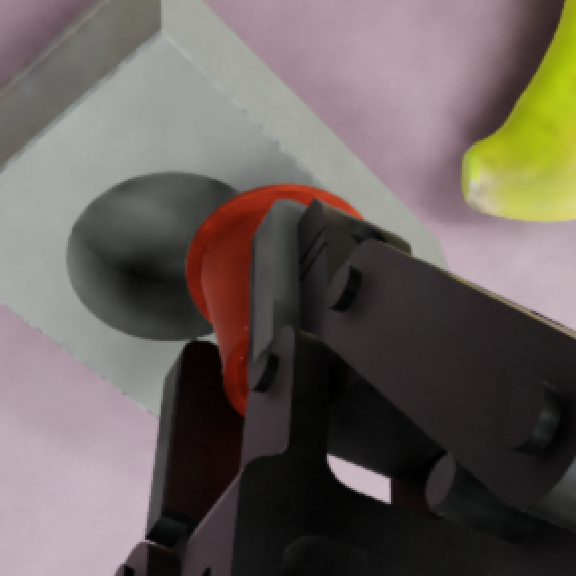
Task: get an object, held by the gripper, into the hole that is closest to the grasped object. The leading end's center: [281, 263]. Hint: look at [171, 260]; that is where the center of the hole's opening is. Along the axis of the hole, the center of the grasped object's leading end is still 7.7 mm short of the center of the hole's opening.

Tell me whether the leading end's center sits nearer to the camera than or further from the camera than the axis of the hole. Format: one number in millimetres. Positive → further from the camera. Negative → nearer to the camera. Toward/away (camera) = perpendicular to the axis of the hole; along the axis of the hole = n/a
-3
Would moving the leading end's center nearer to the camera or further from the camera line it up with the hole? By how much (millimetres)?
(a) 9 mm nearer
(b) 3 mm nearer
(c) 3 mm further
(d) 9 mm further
c
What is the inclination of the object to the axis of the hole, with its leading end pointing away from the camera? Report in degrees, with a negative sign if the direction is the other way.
0
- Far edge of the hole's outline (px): [182, 340]
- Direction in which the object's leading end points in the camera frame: [-0.12, -0.55, 0.82]
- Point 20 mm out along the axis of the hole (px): [174, 334]
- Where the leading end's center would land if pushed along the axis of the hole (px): [277, 236]
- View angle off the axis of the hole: 35°
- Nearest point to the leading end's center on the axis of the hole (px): [172, 287]
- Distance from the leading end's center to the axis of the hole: 18 mm
